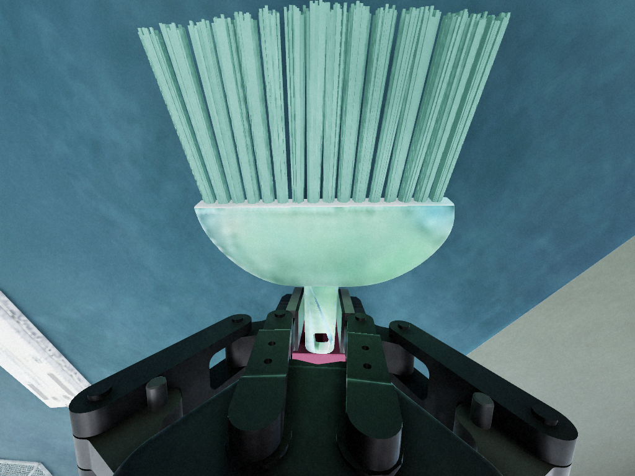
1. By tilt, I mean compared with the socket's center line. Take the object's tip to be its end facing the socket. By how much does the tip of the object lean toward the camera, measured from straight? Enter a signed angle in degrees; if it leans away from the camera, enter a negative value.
-7.8°
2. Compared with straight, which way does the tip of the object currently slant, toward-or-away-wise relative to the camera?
Away from the camera
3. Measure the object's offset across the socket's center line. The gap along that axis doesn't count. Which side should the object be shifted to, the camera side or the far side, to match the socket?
The far side, 11.9 mm.
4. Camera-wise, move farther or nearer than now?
Farther
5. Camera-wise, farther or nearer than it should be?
Nearer
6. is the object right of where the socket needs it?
yes
